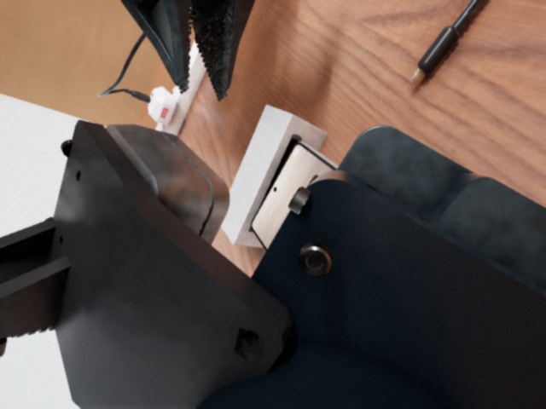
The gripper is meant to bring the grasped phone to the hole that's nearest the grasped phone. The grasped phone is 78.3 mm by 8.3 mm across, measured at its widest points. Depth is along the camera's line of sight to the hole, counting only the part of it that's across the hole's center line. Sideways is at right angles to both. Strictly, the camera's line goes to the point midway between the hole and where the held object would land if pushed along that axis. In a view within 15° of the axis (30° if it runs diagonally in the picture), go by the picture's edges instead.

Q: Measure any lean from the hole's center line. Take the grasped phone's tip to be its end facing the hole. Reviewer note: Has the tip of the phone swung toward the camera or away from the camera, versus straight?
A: The tip has swung 4° toward the camera.

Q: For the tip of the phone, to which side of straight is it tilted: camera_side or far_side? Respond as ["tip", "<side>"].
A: ["tip", "camera_side"]

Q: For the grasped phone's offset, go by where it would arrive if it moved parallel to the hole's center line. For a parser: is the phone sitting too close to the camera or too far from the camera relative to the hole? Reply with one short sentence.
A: It is too close to the camera.

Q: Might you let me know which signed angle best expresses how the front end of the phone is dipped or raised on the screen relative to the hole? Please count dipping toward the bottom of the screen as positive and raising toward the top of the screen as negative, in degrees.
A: -6°

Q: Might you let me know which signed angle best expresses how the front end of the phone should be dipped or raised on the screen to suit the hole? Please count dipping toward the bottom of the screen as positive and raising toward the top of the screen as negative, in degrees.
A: +6°

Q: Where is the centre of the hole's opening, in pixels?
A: x=274, y=186

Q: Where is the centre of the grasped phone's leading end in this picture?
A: x=275, y=185

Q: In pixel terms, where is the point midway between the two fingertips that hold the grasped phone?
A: x=349, y=265

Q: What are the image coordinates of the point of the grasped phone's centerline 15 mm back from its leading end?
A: x=285, y=196

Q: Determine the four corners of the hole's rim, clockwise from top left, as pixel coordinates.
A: x=291, y=137, x=300, y=141, x=258, y=229, x=249, y=228

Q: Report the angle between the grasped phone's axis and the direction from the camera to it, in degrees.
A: 44

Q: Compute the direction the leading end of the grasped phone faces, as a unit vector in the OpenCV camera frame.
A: [-0.47, -0.56, 0.69]

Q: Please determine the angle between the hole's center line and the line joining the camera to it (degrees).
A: 39

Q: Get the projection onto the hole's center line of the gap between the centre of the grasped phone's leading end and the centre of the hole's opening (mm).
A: 7

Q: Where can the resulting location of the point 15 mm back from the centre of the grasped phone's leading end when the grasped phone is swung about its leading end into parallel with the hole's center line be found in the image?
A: x=285, y=194

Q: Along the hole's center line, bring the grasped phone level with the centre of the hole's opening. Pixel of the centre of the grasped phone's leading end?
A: x=270, y=182
